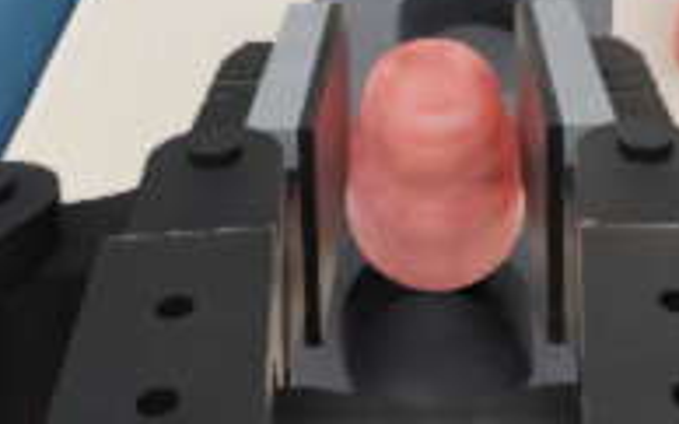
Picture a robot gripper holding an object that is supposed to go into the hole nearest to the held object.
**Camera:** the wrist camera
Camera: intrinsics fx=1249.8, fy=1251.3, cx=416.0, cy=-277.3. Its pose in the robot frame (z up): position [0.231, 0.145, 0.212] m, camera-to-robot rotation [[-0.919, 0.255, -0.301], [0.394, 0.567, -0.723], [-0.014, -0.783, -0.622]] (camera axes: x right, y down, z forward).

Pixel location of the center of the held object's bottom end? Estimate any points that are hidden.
[435, 203]

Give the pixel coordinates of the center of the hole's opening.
[438, 327]

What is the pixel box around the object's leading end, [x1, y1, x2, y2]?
[348, 122, 523, 292]

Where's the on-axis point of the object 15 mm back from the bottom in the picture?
[433, 146]

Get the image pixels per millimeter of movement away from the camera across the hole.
7.0

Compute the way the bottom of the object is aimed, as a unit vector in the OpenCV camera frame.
[0.03, 0.72, 0.69]

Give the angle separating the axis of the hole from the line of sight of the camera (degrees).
26

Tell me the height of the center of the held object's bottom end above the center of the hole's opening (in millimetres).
27.4

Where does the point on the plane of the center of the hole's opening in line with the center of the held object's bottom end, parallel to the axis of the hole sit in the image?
[436, 306]

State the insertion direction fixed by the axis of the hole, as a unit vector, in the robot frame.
[0.00, 0.00, -1.00]

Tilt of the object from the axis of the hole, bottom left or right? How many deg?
1° right

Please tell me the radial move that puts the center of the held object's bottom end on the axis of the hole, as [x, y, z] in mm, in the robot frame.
[1.0, 2.9, 0.0]

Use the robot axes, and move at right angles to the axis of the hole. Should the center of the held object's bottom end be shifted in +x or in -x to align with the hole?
+x

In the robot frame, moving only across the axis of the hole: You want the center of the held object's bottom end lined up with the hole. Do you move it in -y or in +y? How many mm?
2.9 mm +y

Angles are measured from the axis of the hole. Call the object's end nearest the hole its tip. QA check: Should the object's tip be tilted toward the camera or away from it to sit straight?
The tip should be tilted 5° toward the camera.
